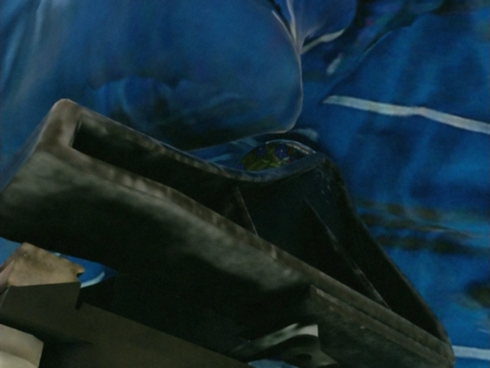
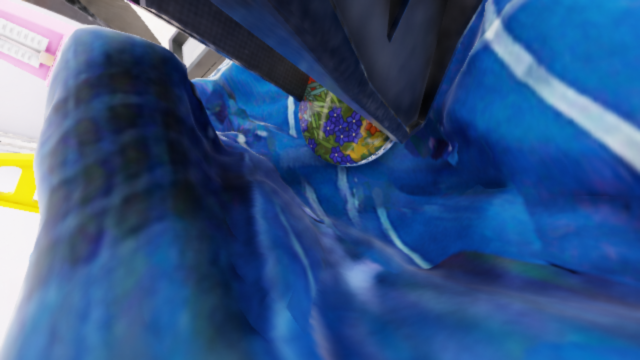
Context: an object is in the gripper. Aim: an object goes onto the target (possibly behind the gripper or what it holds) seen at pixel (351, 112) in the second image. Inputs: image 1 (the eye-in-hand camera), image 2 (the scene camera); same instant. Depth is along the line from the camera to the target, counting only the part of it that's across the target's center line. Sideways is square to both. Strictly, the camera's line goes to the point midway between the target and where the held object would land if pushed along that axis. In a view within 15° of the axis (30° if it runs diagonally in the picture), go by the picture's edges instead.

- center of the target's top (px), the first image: (284, 191)
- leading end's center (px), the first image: (276, 198)
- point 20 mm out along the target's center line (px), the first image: (263, 209)
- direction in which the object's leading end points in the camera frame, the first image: [0.58, -0.09, 0.81]
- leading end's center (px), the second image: (345, 105)
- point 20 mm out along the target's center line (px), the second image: (325, 85)
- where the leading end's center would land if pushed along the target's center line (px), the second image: (353, 112)
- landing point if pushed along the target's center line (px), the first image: (283, 192)
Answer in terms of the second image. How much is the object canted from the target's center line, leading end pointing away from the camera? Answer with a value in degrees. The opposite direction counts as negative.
4
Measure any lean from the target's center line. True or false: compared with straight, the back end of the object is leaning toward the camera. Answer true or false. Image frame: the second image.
true
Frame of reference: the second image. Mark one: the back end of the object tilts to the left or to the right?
left
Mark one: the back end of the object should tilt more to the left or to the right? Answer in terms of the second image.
right
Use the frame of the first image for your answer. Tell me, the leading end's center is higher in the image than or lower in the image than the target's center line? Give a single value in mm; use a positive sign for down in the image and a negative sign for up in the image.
0
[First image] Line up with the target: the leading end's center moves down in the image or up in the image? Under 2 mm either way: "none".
none
